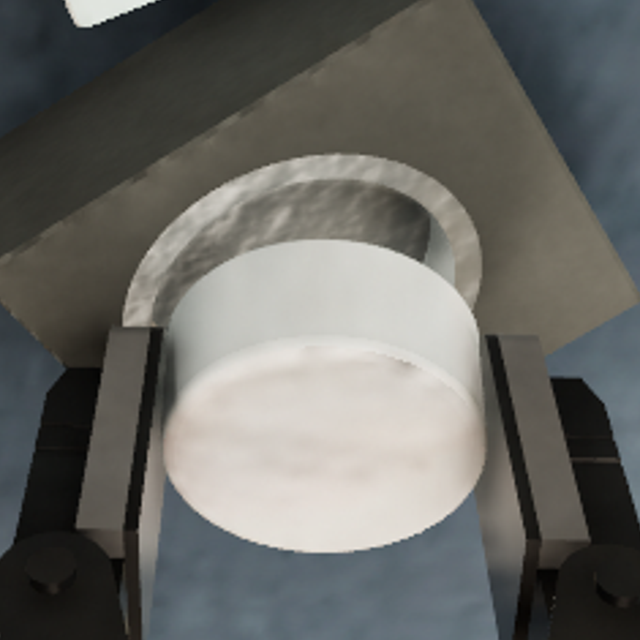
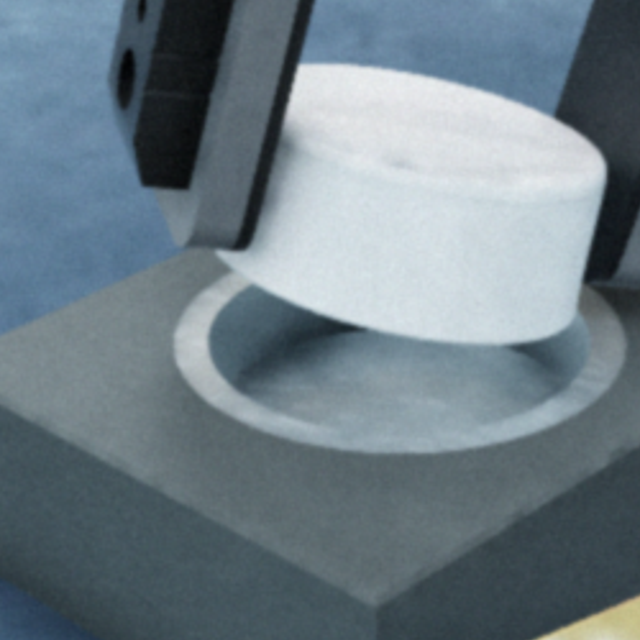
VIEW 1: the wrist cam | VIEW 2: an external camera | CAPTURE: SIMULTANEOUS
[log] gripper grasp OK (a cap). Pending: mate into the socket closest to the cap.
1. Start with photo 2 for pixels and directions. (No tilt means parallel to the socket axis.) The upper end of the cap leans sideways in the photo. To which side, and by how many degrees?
Right, 13°

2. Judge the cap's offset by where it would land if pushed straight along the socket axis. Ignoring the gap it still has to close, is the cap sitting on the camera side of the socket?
No

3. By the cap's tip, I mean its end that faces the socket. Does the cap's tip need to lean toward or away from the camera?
It needs to lean away from the camera.

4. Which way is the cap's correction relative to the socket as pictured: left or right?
Right
